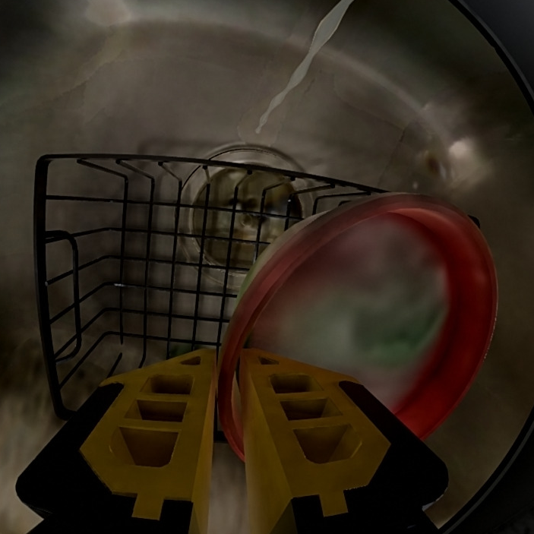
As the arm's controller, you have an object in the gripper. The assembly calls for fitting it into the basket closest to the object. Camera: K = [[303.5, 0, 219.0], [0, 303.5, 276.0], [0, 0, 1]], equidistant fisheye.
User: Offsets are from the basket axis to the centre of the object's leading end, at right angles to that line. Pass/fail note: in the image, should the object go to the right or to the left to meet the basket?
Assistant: To the left
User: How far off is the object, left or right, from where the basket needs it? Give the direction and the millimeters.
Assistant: 26.1 mm right
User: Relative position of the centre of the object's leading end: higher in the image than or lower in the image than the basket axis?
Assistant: higher
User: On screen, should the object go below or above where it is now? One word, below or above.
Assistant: below
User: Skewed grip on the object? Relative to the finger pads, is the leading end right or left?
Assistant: left
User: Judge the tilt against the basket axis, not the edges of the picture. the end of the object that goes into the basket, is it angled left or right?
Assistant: left
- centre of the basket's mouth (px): (269,326)
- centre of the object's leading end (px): (342,321)
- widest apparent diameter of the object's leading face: 219 px
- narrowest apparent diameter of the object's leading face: 177 px
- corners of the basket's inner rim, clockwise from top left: (48,159), (469,219), (402,423), (63,408)
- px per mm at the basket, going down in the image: 1.6
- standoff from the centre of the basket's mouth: 35.7 mm
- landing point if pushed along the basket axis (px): (317,295)
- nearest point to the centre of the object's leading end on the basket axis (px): (283,360)
